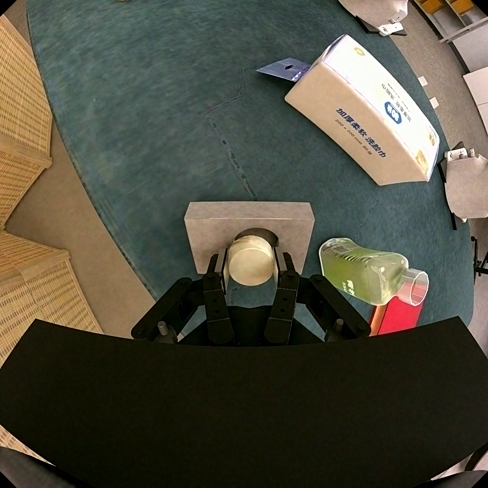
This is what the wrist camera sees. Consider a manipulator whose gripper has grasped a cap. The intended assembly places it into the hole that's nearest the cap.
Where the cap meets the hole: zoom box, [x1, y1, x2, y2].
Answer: [210, 210, 310, 310]
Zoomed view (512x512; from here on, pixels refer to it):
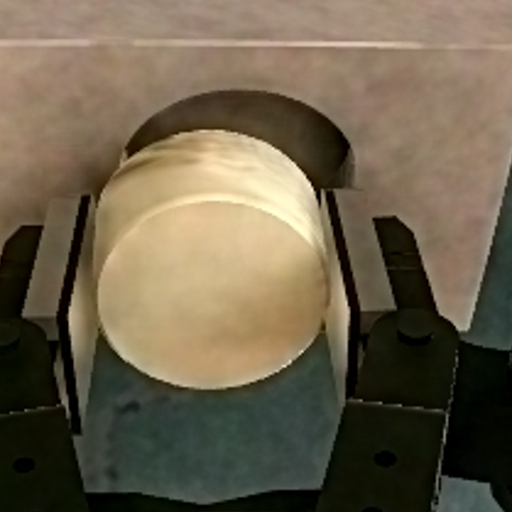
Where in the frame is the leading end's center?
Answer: [207, 232]
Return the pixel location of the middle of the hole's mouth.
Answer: [238, 181]
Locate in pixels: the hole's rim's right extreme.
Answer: [357, 181]
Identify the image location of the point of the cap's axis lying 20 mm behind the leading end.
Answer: [212, 300]
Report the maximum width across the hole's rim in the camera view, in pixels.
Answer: 239 px
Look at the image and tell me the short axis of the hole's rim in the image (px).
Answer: 171 px
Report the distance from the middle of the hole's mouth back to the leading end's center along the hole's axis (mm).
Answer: 12 mm
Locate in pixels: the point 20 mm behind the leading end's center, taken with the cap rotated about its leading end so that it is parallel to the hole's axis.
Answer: [206, 324]
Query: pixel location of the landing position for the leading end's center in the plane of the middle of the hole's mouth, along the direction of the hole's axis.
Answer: [208, 182]
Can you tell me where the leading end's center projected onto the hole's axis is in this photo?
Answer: [238, 231]
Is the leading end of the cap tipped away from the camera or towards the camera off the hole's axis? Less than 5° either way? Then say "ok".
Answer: away
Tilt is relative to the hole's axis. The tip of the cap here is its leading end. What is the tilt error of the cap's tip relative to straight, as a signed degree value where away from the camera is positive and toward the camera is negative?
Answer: +15°
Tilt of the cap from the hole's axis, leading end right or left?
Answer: left
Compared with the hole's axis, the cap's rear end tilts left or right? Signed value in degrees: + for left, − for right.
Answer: -3
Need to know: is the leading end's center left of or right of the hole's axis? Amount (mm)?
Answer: left, 5 mm
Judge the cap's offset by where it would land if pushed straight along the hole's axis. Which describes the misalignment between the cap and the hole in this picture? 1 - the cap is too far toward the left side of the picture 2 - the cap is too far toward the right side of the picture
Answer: 1
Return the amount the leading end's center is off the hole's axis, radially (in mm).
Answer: 5 mm
